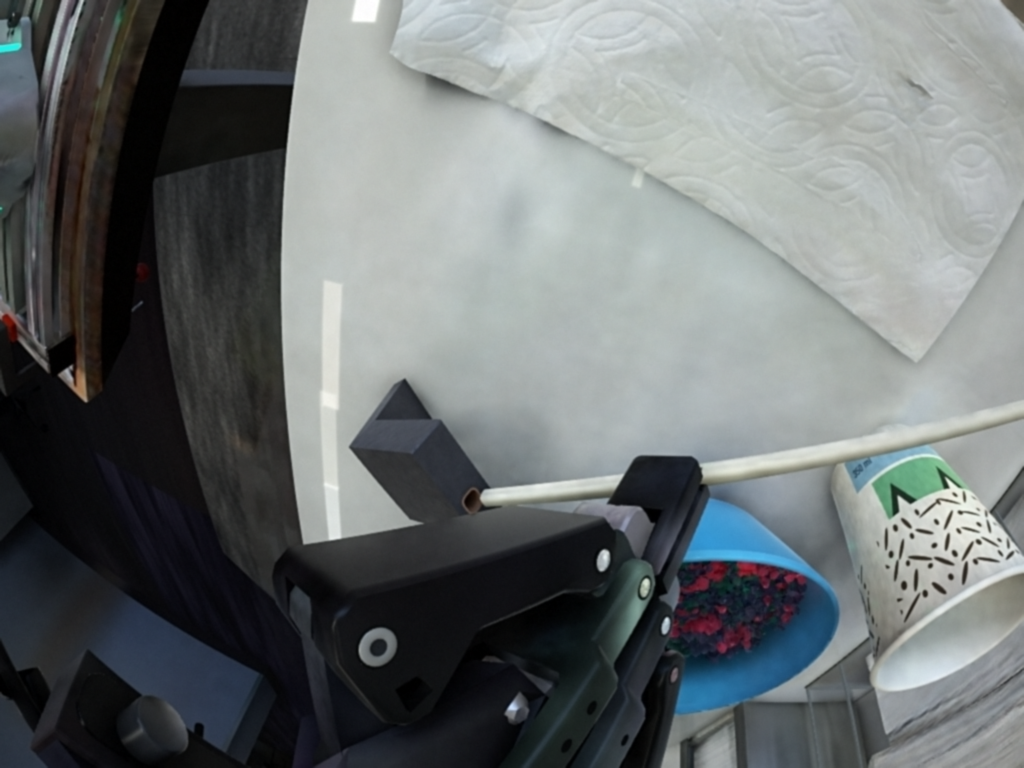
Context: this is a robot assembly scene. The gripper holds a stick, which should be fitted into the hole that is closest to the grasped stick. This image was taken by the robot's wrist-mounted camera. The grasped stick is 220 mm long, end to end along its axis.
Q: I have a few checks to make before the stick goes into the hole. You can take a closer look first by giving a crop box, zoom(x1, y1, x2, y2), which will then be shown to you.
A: zoom(450, 440, 550, 540)
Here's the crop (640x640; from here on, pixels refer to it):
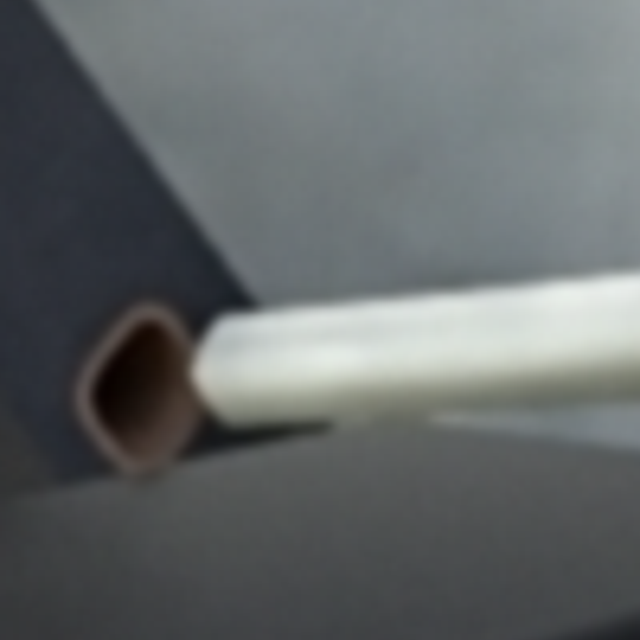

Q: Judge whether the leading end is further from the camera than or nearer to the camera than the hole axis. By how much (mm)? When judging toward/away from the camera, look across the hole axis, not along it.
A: Further, 2.8 mm

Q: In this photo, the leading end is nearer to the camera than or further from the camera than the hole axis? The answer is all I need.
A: Further

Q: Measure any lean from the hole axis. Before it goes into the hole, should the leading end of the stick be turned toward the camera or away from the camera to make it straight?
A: away

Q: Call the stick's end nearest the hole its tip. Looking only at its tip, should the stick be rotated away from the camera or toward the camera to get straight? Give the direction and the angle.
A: Away from the camera, 6°

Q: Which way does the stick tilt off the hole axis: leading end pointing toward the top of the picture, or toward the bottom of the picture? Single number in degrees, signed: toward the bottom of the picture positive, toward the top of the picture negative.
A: +10

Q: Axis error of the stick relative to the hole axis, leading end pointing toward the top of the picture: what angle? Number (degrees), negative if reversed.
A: -10
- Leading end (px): [222, 372]
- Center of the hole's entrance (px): [146, 391]
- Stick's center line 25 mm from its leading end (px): [578, 344]
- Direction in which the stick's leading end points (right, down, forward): [-0.79, 0.20, 0.57]
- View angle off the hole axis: 41°
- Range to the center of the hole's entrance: 18.0 cm
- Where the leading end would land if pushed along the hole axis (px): [186, 366]
